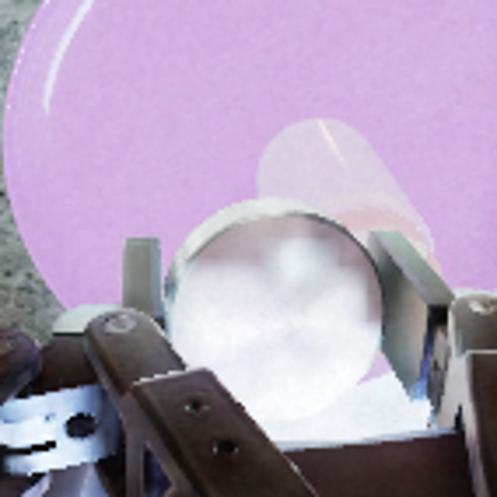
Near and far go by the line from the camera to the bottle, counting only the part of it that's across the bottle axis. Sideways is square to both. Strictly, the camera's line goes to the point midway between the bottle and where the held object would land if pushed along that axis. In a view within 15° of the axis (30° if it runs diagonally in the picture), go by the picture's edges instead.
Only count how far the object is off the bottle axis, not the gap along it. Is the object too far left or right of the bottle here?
left
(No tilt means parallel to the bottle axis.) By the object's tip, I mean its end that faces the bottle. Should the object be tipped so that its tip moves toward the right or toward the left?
Its tip should move toward the right.
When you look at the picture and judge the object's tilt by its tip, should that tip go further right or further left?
The tip should go further right.
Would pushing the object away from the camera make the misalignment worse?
No
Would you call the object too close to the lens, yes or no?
Yes
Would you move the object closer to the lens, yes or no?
No
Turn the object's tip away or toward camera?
toward
